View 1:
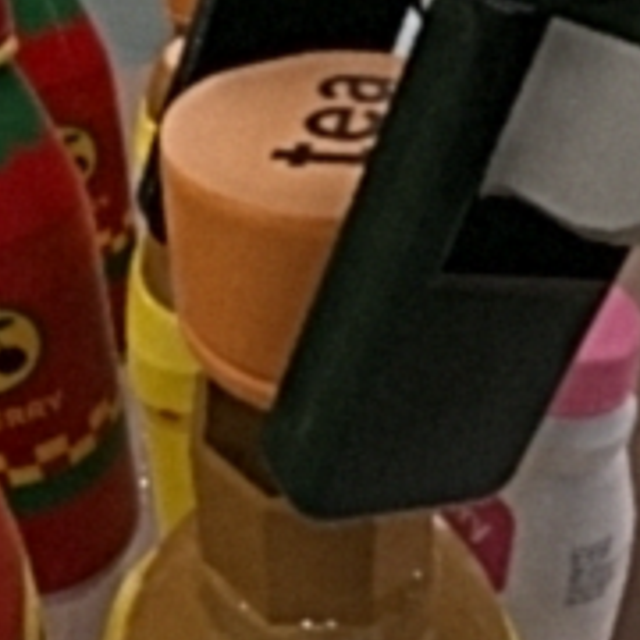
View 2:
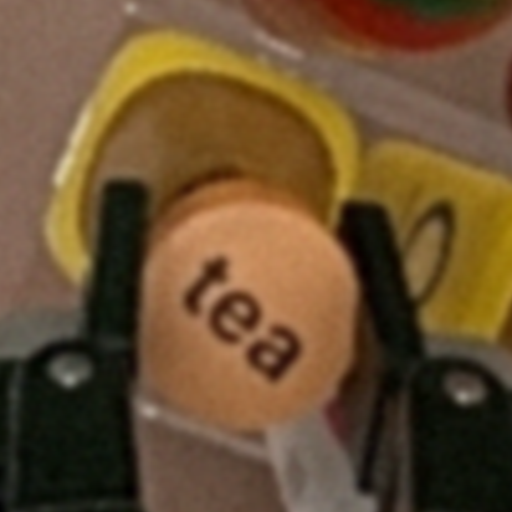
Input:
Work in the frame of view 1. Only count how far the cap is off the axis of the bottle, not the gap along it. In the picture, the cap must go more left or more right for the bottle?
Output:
More left
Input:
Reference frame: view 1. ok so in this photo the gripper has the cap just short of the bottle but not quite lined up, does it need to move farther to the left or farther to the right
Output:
farther to the left
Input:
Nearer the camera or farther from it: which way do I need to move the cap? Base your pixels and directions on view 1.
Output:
Nearer the camera.
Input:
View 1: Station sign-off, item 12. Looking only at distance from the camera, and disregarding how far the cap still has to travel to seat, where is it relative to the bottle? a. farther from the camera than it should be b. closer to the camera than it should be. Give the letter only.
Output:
a
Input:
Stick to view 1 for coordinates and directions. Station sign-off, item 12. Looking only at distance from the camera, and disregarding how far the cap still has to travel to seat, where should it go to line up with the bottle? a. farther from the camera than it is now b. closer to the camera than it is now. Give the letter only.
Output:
b
